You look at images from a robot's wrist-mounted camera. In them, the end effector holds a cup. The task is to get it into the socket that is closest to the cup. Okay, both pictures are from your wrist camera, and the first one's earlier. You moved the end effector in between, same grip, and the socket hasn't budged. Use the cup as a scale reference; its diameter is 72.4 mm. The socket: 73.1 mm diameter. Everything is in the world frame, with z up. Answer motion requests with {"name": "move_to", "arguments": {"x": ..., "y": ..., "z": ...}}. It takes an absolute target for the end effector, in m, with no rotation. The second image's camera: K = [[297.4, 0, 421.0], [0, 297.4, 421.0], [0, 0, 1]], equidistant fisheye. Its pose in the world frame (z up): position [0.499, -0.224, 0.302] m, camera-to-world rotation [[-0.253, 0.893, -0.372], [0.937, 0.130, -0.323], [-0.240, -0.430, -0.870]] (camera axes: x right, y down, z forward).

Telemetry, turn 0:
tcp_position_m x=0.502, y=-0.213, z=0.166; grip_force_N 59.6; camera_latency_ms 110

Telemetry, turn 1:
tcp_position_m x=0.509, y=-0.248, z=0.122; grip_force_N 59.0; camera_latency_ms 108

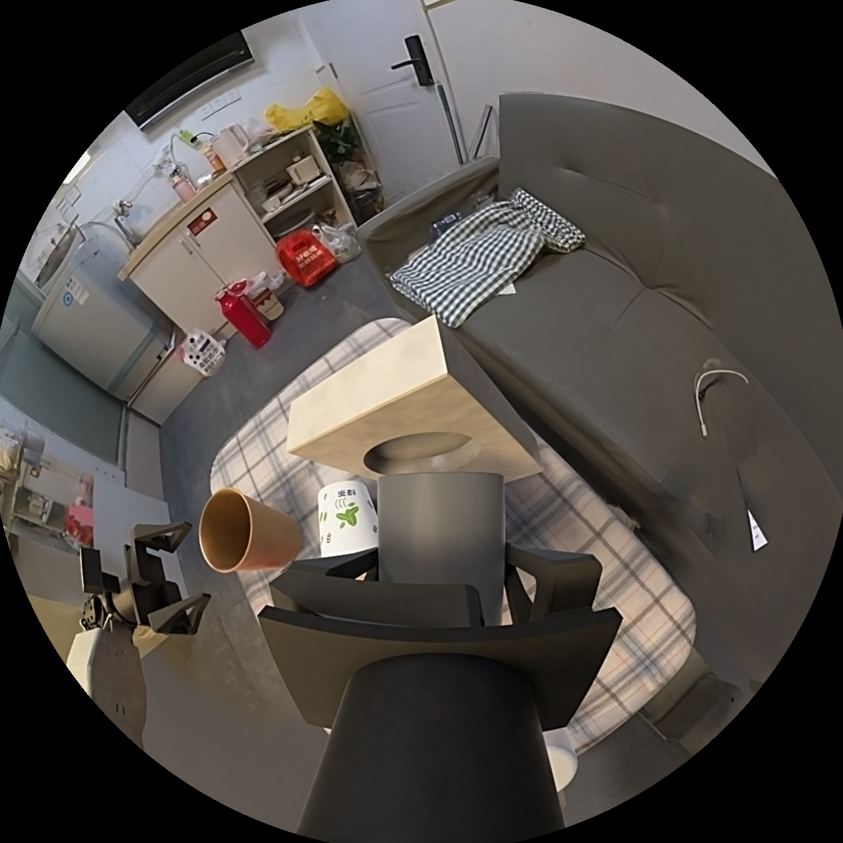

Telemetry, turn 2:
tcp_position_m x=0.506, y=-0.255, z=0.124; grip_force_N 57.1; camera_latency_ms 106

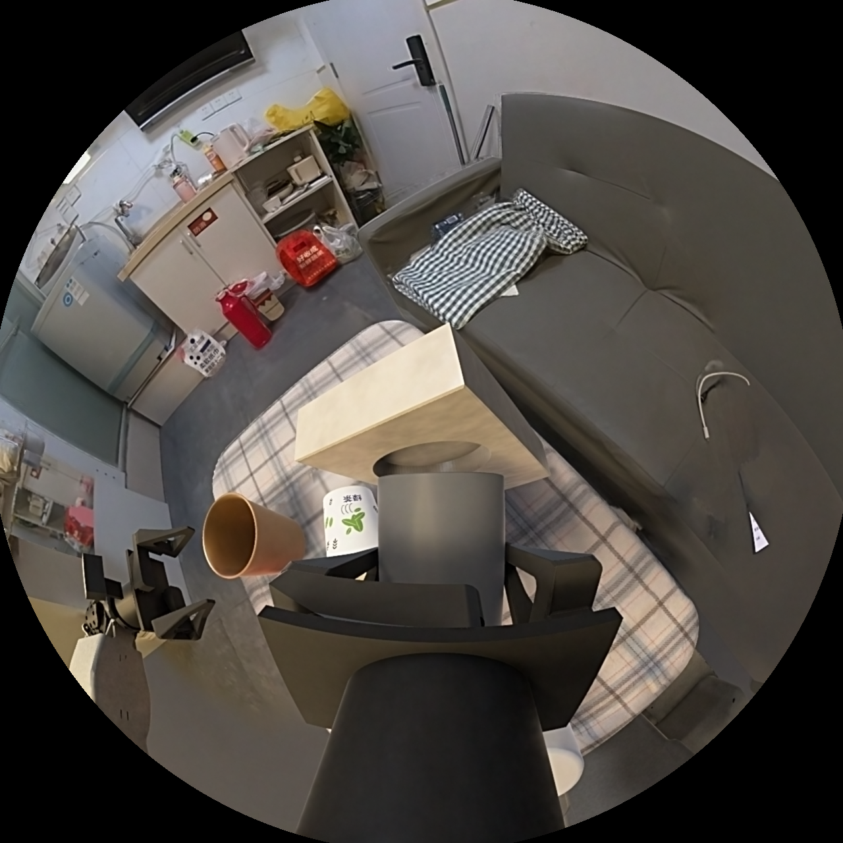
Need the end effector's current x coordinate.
0.506

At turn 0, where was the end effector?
x=0.502, y=-0.213, z=0.166
